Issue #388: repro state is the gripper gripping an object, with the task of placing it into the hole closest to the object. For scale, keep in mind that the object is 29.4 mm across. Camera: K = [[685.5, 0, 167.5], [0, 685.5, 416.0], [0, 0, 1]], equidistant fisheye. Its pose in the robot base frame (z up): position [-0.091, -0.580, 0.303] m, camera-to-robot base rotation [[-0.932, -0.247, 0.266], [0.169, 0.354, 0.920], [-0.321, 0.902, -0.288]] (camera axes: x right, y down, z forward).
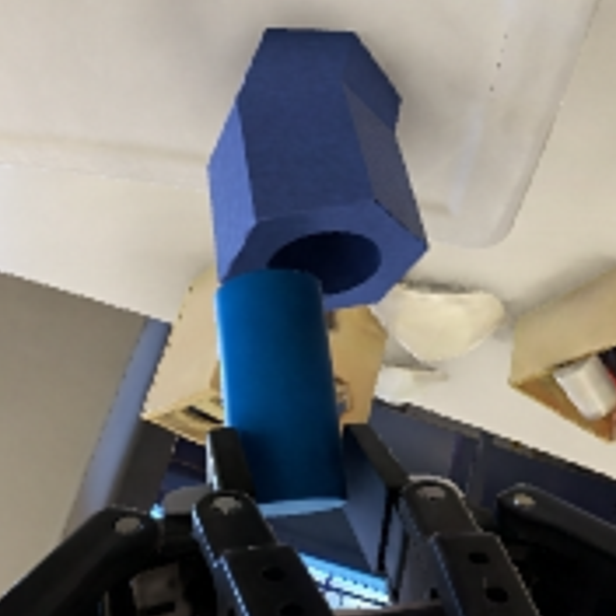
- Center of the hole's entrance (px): (324, 266)
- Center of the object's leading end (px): (267, 292)
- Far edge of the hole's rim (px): (327, 295)
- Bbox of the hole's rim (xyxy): [266, 231, 381, 296]
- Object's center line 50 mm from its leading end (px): (286, 473)
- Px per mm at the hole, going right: 3.4
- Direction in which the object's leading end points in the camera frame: [-0.05, -0.96, 0.26]
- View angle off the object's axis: 65 deg
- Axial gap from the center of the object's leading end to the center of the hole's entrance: 11.3 mm
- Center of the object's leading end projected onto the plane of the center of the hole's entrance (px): (263, 258)
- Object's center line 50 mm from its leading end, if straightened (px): (288, 468)
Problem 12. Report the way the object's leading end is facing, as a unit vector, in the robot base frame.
[0.36, -0.11, -0.93]
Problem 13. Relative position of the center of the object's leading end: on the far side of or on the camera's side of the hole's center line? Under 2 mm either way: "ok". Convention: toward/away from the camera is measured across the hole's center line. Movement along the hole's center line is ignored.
Camera's side
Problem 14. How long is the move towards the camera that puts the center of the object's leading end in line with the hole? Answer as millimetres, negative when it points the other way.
-8.9
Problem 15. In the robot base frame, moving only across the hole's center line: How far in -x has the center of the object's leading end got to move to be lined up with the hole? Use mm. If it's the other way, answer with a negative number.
16.4
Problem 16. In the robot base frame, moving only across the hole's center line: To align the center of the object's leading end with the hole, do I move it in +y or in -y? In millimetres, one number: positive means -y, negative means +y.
-7.5
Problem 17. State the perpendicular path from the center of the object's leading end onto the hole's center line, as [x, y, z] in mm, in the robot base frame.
[-16.4, 7.5, -6.5]
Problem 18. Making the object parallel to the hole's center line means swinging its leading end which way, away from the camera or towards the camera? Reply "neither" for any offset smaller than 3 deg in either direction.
Away
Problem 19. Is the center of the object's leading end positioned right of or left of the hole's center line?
Left
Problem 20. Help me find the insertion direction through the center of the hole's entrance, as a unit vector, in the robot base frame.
[0.37, 0.00, -0.93]
